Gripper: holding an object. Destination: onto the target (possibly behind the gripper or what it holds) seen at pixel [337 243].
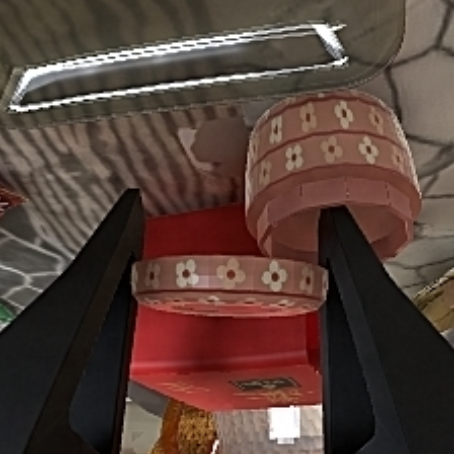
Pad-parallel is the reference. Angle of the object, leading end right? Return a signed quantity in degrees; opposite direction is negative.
0

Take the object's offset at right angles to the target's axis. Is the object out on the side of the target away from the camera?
No

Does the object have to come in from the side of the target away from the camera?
No

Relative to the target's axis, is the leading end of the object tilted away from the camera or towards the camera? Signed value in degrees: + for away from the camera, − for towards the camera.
-15

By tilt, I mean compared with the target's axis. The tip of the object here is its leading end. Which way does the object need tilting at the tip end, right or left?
Left

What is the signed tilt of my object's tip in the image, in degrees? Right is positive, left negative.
3°

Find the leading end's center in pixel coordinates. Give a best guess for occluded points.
[229, 273]

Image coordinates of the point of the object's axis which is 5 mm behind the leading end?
[228, 294]

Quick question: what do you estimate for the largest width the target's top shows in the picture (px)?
156

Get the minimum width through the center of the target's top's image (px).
70

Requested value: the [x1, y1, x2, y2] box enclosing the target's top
[259, 201, 413, 275]

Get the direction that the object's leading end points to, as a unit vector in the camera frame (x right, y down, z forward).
[0.04, -0.92, 0.39]

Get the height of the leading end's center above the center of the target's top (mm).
9

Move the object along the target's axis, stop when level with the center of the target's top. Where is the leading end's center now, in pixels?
[230, 239]

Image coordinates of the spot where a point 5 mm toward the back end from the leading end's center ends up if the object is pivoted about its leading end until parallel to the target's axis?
[229, 292]

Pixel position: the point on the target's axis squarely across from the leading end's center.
[340, 276]
